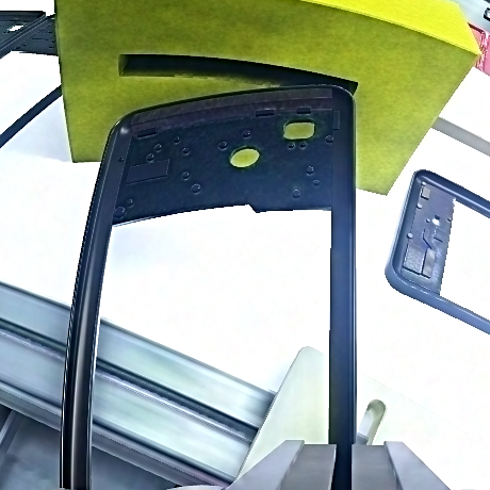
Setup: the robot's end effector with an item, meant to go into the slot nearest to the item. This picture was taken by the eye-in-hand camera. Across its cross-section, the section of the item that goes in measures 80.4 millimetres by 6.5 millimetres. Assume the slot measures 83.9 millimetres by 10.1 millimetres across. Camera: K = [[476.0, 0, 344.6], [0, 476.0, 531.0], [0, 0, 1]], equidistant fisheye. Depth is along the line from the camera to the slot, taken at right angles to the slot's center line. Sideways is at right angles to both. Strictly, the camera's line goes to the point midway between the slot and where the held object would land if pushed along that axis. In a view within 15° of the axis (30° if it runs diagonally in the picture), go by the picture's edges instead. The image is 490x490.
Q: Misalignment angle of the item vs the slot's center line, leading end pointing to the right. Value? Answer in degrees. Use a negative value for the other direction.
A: -3
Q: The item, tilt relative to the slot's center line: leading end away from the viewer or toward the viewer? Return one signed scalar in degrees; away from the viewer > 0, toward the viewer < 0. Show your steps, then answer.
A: If it were straight, the item would be seen about 33° from end-on
It's seen about 43° from end-on
Its back end leans 43 - 33 = 10° away from the viewer, so its leading end points toward the viewer
=> -10
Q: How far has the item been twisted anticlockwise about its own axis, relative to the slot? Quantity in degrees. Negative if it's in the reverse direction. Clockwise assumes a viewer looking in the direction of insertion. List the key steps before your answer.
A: Across its leading end, its midline runs from (130, 117) to (339, 89)
Matched to the slot, that would run from (122, 95) to (334, 112)
So it's rolled about 19° anticlockwise
=> 19
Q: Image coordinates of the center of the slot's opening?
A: (237, 71)
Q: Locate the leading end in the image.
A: (229, 97)
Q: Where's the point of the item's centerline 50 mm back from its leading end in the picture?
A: (212, 212)
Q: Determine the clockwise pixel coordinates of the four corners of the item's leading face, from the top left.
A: (126, 111), (339, 83), (339, 96), (133, 122)
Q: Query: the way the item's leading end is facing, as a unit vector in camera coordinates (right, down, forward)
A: [0.00, -1.00, -0.08]
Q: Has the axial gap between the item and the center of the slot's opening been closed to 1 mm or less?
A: No
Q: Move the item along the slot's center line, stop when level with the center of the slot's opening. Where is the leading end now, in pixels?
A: (236, 75)
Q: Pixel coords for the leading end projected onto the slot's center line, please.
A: (230, 93)
